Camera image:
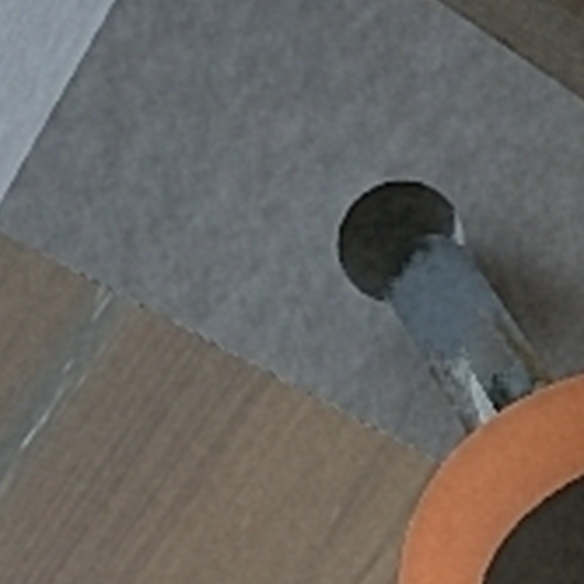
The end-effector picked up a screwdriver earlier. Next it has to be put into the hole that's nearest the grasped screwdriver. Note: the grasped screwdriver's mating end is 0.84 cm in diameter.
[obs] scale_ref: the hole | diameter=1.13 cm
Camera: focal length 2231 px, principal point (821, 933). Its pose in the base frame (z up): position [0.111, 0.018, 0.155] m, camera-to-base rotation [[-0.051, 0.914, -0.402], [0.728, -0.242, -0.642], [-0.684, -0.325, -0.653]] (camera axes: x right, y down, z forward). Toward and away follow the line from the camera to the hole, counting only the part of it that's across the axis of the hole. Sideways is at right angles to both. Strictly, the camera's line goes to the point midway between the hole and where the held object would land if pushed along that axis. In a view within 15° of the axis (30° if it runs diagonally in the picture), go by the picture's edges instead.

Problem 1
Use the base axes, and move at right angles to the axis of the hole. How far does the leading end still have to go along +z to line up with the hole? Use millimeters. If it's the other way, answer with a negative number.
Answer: 3
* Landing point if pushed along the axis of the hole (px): (425, 271)
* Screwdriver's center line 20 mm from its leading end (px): (493, 380)
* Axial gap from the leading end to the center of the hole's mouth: 1 mm
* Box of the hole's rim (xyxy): [337, 180, 462, 303]
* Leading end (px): (429, 278)
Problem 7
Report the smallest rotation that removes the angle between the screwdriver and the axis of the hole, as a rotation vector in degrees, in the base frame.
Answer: [1, -1, 0]
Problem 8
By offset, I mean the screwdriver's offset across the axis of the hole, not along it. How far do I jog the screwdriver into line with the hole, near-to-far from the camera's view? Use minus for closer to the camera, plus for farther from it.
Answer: -3 mm
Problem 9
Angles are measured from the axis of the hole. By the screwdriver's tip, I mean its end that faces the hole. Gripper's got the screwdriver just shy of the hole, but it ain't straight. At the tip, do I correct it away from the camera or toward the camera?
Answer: Away
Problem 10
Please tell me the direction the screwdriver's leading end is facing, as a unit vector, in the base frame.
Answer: [-0.82, -0.57, 0.03]
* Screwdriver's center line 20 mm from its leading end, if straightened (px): (489, 375)
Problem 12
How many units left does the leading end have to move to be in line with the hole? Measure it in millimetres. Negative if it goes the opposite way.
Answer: 1
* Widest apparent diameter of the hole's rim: 128 px
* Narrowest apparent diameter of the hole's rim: 121 px
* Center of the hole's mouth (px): (400, 243)
